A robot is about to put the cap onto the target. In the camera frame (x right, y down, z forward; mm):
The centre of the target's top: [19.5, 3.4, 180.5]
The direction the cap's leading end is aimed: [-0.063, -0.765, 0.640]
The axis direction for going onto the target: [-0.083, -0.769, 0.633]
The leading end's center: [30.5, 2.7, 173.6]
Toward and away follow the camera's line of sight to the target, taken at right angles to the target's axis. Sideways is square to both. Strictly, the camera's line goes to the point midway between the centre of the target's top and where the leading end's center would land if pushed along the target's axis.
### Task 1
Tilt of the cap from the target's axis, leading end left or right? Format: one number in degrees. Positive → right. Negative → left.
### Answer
1

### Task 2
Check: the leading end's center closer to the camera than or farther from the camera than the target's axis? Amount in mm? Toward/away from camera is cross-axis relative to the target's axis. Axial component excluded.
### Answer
closer, 3.1 mm

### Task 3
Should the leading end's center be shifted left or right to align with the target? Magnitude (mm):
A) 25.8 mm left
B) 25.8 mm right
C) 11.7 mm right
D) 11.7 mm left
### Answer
D

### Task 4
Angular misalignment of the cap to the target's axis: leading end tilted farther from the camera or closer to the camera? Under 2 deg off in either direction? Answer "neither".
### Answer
neither
